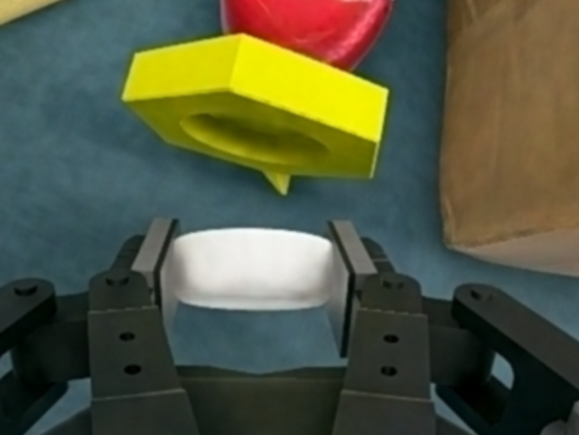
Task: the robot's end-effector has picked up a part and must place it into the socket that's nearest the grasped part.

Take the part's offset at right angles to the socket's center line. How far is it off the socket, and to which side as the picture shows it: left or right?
6 mm to the right
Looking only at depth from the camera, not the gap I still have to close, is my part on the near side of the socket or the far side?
It's on the near side.
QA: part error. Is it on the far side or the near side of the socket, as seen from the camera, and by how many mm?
Near side, 3 mm
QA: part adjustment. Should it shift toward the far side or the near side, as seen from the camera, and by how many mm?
Far side, 3 mm
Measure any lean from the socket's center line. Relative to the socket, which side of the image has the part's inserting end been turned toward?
Left
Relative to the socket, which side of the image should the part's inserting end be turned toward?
Right
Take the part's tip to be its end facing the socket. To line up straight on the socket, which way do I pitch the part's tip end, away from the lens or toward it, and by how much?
Toward the lens, 7°
